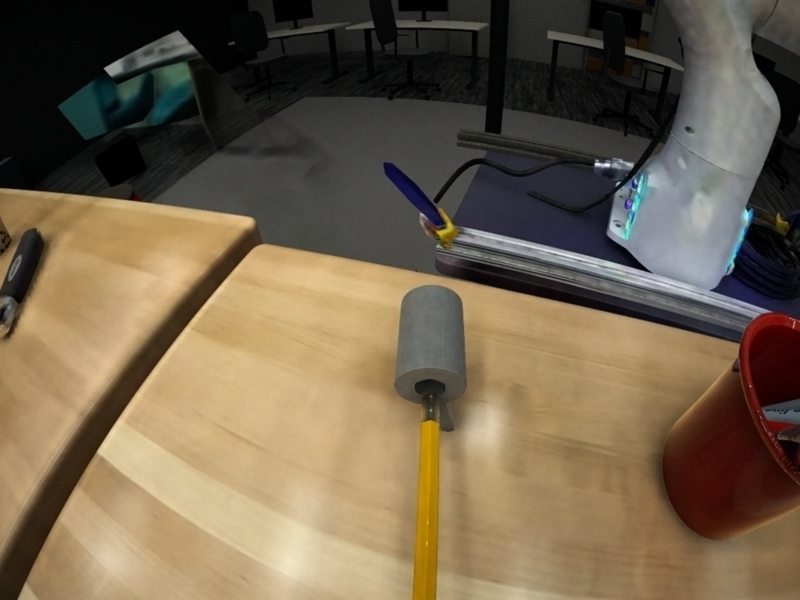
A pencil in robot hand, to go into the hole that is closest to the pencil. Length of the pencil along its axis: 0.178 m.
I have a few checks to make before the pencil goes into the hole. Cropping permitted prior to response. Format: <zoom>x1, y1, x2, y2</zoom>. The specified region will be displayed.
<zoom>370, 350, 490, 470</zoom>
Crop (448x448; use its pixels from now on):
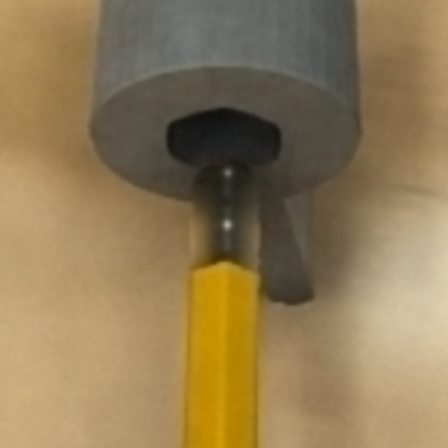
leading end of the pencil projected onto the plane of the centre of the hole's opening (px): (226,156)
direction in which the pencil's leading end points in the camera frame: [0.07, -0.60, 0.80]
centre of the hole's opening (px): (224,141)
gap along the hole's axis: 2.1 mm

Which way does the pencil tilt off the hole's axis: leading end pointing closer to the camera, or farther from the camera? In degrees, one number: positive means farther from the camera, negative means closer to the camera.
9

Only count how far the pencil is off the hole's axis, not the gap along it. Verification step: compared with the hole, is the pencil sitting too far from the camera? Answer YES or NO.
YES
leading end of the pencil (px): (225,172)
